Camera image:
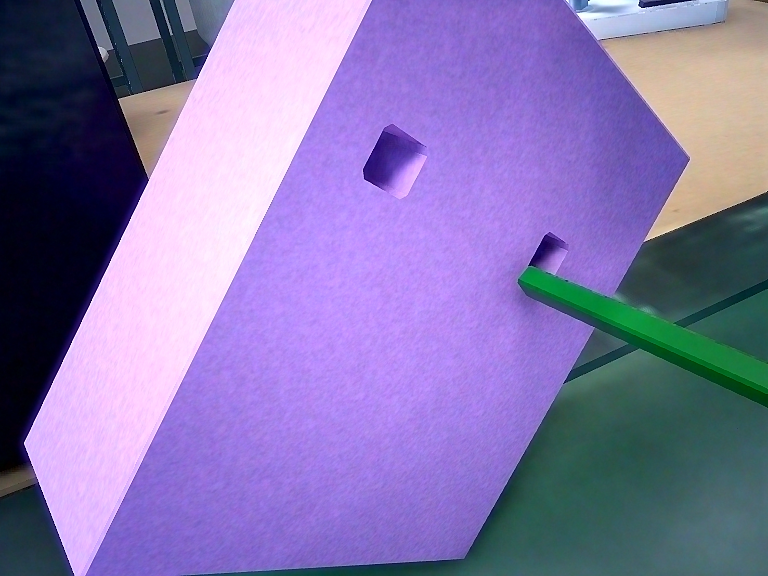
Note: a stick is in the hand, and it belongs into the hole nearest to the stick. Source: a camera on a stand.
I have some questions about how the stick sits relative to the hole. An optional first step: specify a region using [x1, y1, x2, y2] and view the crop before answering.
[480, 130, 760, 410]
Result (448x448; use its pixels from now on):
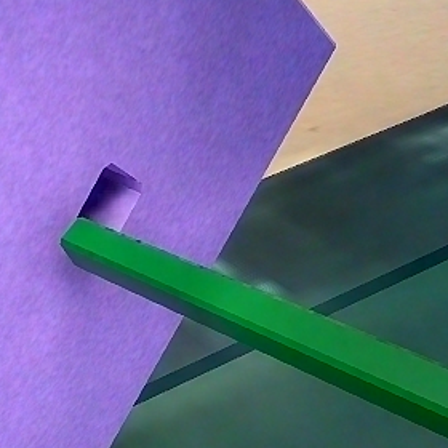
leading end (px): (77, 241)
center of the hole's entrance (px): (109, 204)
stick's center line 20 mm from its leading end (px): (208, 298)
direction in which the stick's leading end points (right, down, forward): [-0.53, -0.31, 0.79]
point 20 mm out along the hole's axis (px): (244, 267)
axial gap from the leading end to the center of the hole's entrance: 3.0 mm
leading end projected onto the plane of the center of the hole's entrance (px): (59, 232)
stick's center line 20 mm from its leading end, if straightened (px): (216, 312)
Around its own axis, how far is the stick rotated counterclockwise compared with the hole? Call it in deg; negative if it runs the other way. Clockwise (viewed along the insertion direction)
-18.9
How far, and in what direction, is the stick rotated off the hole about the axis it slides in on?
18.9 degrees clockwise
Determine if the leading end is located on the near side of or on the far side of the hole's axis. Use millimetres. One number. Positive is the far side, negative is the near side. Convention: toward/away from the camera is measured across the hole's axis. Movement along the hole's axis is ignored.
-7.1
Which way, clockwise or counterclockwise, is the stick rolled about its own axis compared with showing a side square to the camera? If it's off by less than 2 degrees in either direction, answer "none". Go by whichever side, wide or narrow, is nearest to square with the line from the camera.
clockwise
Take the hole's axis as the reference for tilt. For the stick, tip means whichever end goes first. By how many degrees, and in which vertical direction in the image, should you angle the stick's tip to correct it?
2.9° up
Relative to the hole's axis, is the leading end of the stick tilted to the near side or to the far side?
far side
